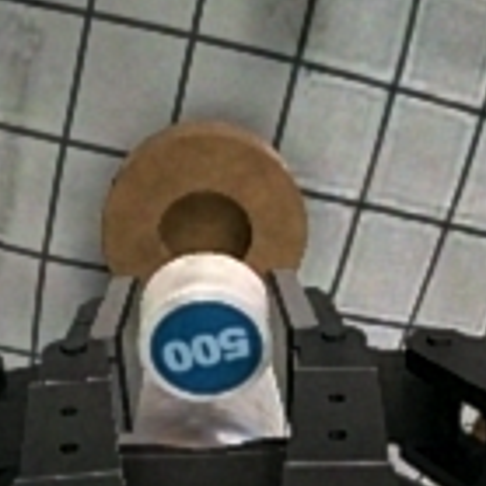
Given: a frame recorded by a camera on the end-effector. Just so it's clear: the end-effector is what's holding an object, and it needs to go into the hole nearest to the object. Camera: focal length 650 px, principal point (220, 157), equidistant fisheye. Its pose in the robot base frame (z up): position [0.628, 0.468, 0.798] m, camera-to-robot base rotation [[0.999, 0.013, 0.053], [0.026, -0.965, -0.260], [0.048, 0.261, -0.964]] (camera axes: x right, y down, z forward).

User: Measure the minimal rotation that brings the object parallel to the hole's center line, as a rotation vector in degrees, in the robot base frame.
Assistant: [0, 0, 0]
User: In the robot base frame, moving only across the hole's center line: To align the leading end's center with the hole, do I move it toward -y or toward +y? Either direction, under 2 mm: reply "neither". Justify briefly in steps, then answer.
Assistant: Move to the right ≈ 1.3 mm, along [1.00, 0.07, 0.00]
Move away from the viewer ≈ 8.5 mm, along [0.07, -1.00, 0.00]
y: 1.3 × 0.07 + 8.5 × -1.0 = -8.4 mm
=> -y
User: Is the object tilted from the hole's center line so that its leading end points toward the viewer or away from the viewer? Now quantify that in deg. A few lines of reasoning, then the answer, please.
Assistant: If it were straight, the object would be seen about 29° from end-on
It's seen about 29° from end-on
Its rear end leans 29 - 29 = 0°
=> 0 degrees
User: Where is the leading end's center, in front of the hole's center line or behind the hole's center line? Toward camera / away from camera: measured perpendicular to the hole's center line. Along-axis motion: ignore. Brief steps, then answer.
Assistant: Leading end at (205, 312), hole at (204, 235)
Gap along the axis ≈ 70.2 mm
Pushed straight in, it lands at (199, 213)
Its miss has a component of 23.0 px toward the viewer
Scale that way ≈ 2.71 px/mm
Offset = 23.0 / 2.71 = 8.5 mm
=> in front
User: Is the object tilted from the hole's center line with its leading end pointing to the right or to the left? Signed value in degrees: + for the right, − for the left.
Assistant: 0
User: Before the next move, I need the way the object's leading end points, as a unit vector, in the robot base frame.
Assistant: [0.01, 0.01, -1.00]
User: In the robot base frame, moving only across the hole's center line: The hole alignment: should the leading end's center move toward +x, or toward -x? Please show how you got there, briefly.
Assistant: Move to the right ≈ 1.3 mm, along [1.00, 0.07, 0.00]
Move away from the viewer ≈ 8.5 mm, along [0.07, -1.00, 0.00]
x: 1.3 × 1.0 + 8.5 × 0.07 = 1.9 mm
=> +x
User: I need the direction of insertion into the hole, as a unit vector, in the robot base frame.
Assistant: [0.00, 0.00, -1.00]
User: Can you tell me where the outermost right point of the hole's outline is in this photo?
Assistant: (252, 232)
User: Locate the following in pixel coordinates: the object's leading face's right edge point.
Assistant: (269, 308)
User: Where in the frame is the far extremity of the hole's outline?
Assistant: (207, 278)
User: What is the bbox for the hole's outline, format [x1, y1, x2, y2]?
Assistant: [157, 190, 252, 278]
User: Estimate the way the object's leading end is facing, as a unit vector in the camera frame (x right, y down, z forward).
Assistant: [-0.04, -0.27, 0.96]
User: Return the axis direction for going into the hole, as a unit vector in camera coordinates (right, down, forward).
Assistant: [-0.05, -0.26, 0.96]
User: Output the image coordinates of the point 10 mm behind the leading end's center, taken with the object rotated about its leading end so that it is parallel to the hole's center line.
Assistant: (206, 333)
